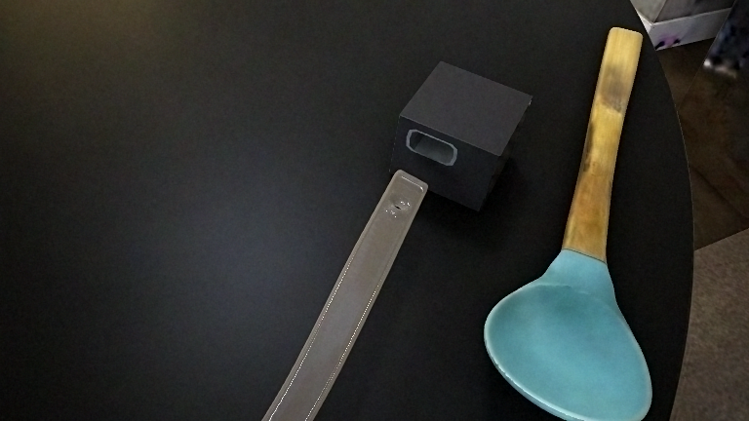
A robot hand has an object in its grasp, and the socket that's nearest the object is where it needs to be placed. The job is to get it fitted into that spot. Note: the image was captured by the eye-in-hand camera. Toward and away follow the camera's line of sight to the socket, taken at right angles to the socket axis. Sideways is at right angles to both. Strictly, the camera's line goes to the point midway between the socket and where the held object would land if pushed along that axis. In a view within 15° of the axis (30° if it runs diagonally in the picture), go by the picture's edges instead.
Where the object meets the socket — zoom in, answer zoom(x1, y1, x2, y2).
zoom(270, 90, 460, 280)
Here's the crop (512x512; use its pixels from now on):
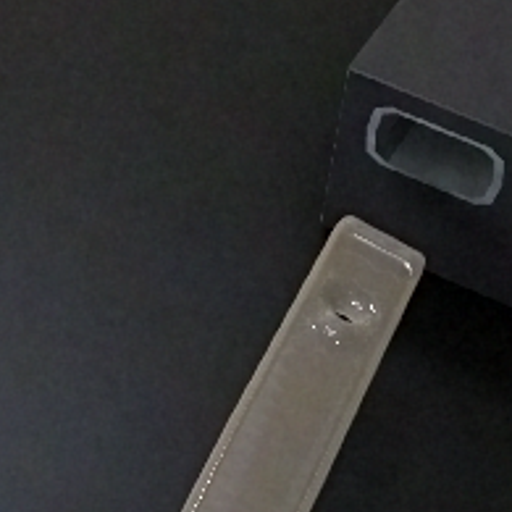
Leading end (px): (382, 241)
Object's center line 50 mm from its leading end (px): (274, 447)
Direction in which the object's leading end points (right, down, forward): [0.35, -0.62, 0.70]
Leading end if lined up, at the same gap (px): (391, 218)
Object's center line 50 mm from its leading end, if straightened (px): (241, 454)
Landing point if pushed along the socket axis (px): (424, 179)
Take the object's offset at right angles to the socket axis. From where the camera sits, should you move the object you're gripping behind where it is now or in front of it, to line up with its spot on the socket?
In front
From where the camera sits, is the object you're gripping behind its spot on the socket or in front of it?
Behind
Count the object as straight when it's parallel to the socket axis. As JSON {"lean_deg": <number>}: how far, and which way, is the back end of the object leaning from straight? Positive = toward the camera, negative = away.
{"lean_deg": 6}
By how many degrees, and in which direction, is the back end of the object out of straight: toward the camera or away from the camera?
6°, toward the camera
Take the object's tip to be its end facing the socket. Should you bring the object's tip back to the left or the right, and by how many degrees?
The right, 4°
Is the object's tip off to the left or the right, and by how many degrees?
The left, 4°
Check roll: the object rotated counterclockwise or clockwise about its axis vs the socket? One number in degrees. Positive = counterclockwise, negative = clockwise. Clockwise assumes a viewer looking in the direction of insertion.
-12
